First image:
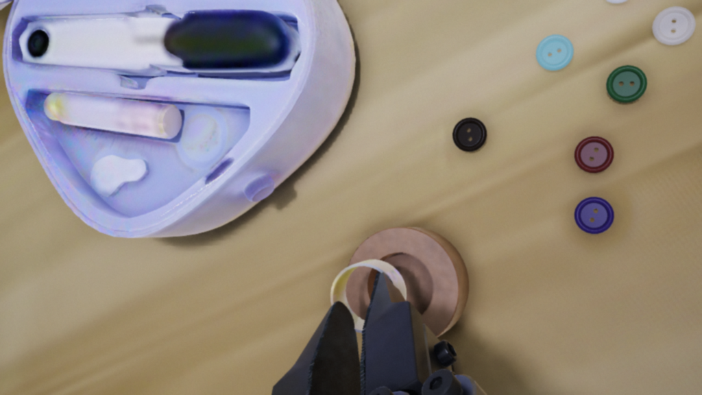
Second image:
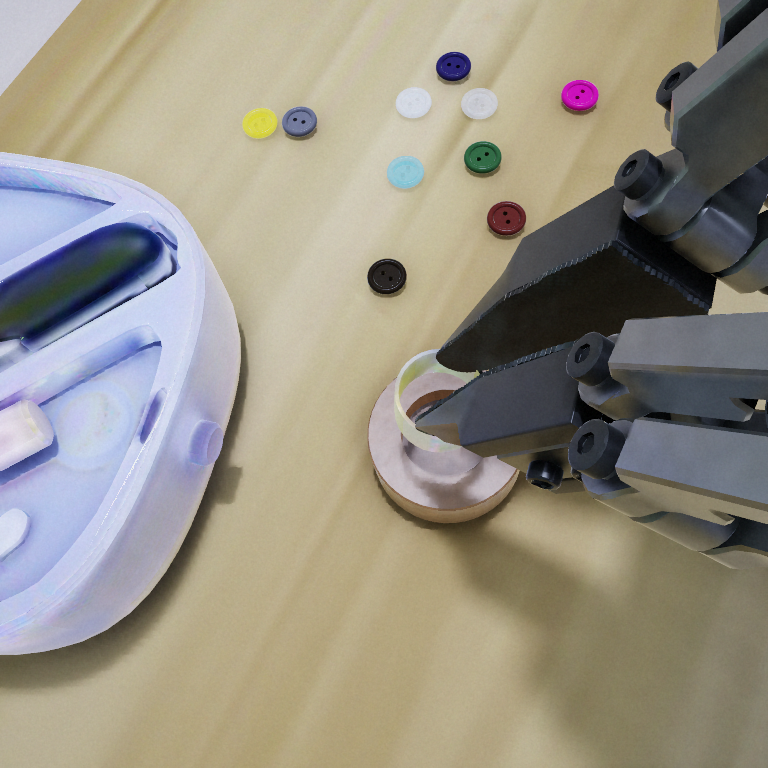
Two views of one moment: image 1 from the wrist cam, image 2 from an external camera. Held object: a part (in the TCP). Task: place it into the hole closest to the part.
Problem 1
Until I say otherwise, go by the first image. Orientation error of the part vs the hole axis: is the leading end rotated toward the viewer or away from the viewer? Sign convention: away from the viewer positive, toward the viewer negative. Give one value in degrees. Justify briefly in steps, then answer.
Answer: If it were straight, the part would be seen about 21° from end-on
It's seen about 19° from end-on
Its back end leans 21 - 19 = 2° toward the viewer, so its leading end points away from the viewer
So: 2
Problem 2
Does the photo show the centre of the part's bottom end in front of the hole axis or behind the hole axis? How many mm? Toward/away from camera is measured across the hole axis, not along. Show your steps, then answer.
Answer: The first image: leading end at [374, 292], hole at [399, 287]
The second image: leading end at [438, 409], hole at [445, 431]
Let g be the gap along the axis, d the offset away from the first image's camera, and s the offset downward in the first image
s ≈ -0.3 mm
In the first image it looks 7.7 mm out along the axis: 0.32 g + 0.95 d = 7.7
In the second image it looks 4.9 mm out along the axis: 0.32 g - 0.76 d - 0.57 s = 4.9
Solving: g = 18.9 mm, d = 1.7 mm
So: Behind, 1.7 mm
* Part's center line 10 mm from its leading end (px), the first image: [364, 297]
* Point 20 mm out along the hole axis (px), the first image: [378, 292]
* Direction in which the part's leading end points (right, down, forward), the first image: [0.32, 0.00, 0.95]
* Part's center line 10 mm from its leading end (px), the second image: [441, 393]
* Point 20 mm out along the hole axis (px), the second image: [444, 402]
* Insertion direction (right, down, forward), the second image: [0.09, 0.38, 0.92]
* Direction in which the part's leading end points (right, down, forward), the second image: [0.01, 0.38, 0.93]
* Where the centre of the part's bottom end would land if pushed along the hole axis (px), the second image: [440, 436]
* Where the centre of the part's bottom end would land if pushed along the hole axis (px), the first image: [394, 287]
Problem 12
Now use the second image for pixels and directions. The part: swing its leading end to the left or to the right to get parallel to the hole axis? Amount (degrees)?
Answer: Right, 5°
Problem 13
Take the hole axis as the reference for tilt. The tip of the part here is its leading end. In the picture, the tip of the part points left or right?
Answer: left
